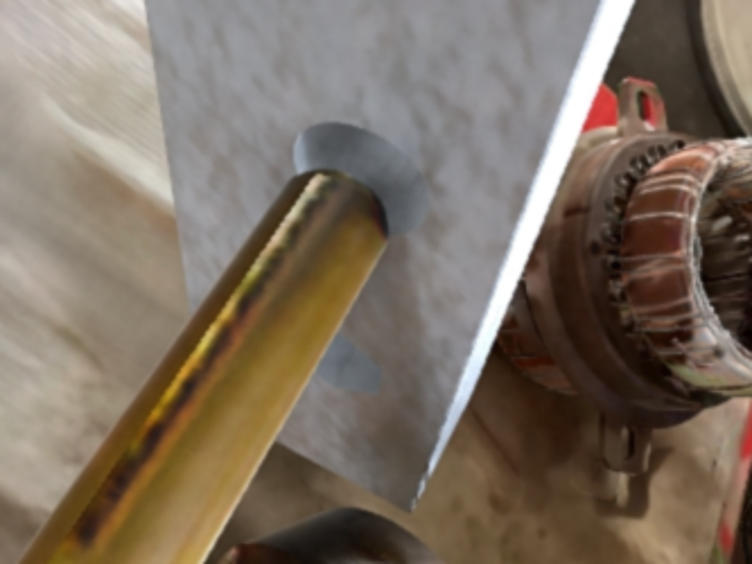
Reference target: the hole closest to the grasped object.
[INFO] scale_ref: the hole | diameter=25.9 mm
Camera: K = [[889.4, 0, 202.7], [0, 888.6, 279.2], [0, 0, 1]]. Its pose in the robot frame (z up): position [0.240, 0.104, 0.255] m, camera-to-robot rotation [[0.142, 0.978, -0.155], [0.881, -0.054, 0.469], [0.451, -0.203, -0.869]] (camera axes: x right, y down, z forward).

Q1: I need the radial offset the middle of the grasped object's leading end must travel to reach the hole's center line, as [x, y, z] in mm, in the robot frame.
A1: [-1.2, -1.2, 4.9]

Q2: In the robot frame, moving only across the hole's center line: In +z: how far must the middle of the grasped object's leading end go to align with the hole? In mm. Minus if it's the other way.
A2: 5

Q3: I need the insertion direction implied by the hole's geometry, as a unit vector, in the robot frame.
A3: [-0.70, 0.72, 0.00]

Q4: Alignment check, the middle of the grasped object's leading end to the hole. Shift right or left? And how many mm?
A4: 0 mm

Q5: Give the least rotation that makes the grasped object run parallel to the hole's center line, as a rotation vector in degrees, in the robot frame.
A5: [0, 0, 0]

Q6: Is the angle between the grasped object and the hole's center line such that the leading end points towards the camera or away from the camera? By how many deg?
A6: 0°

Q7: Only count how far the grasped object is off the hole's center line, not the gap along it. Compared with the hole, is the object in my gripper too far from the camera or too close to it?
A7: It's too far from the camera.

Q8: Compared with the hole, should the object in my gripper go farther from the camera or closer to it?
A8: It should go closer to the camera.
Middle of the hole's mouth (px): x=359, y=181
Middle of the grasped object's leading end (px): x=343, y=204
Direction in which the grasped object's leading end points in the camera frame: [0.53, -0.72, 0.44]
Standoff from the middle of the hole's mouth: 2 mm
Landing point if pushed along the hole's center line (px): x=349, y=195
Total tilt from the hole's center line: 0°
